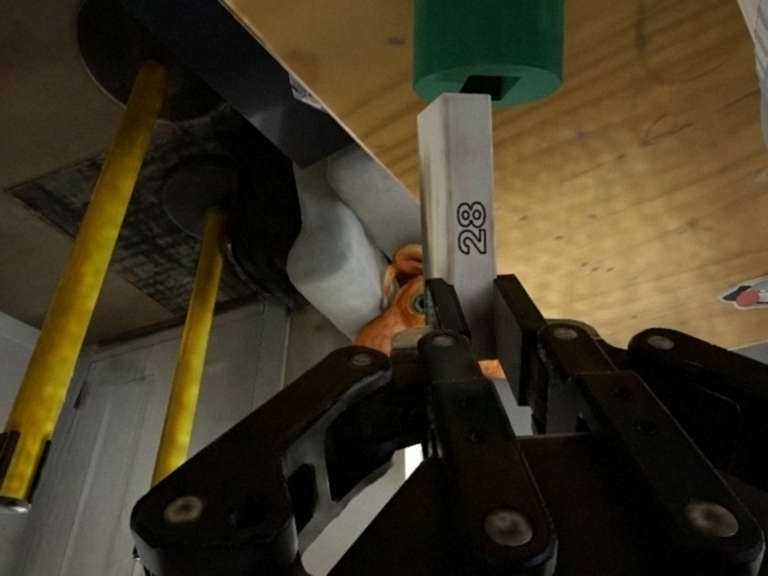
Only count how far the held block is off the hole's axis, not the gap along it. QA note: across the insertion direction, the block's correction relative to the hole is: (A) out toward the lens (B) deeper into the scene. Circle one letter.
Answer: B

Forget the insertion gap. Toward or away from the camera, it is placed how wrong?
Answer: Too much toward the camera

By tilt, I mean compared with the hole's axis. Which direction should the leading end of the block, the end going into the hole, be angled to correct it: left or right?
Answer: right

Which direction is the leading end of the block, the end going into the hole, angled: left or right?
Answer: left

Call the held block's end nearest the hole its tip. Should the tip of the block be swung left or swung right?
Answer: It should be swung right.

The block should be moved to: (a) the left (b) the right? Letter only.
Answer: b
